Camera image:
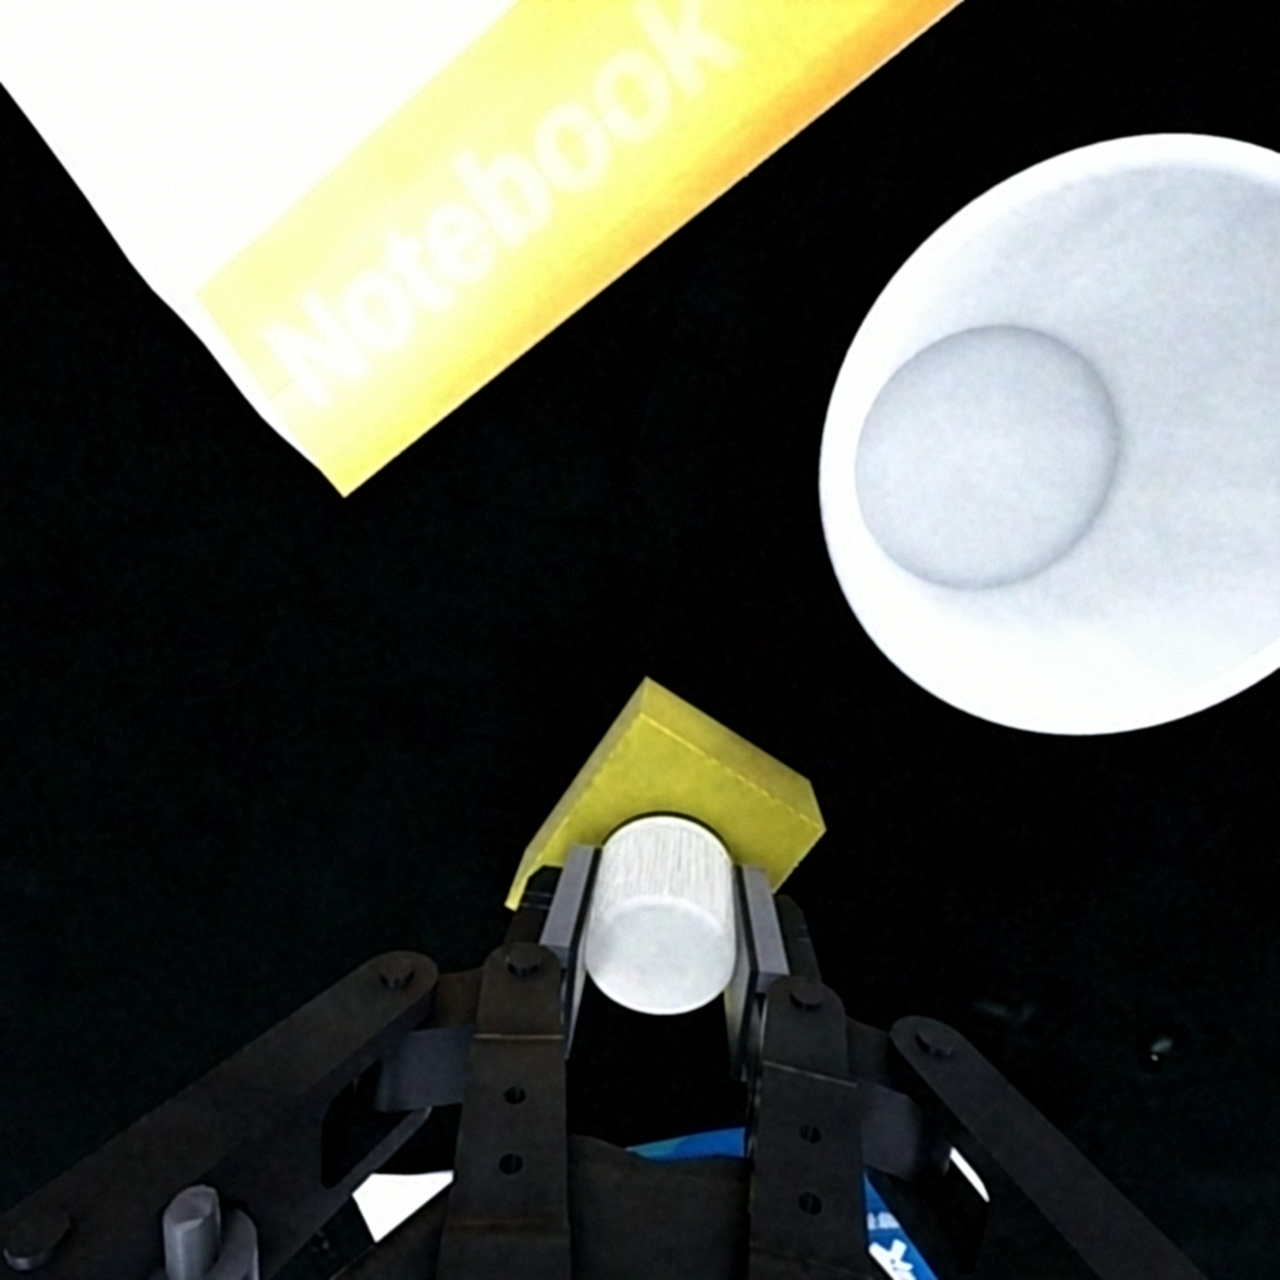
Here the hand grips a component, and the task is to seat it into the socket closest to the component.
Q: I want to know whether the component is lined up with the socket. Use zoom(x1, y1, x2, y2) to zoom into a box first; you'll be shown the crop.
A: zoom(510, 780, 790, 1060)
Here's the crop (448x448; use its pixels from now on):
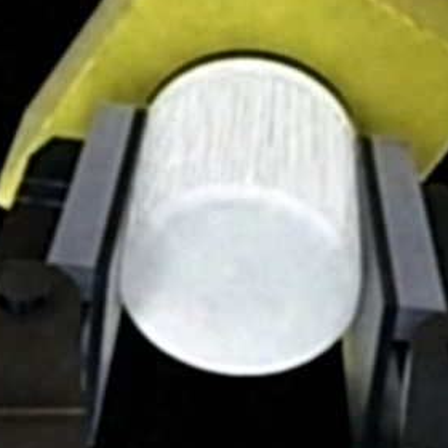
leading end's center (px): (247, 147)
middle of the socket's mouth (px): (247, 150)
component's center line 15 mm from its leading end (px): (242, 226)
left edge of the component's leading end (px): (141, 140)
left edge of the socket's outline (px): (135, 143)
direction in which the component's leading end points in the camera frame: [0.07, -0.37, 0.92]
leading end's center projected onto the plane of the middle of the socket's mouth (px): (247, 137)
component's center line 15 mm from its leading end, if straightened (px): (244, 215)
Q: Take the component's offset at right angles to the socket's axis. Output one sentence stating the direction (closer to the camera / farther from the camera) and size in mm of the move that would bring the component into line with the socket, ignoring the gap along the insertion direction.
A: Move it 2 mm farther from the camera.
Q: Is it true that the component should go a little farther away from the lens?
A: Yes
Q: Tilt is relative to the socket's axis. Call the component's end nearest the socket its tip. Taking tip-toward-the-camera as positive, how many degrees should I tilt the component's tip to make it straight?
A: -6 degrees
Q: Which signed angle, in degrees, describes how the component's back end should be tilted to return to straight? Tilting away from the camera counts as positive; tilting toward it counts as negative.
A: -6°
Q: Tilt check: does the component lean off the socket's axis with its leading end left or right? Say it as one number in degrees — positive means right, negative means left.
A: 1
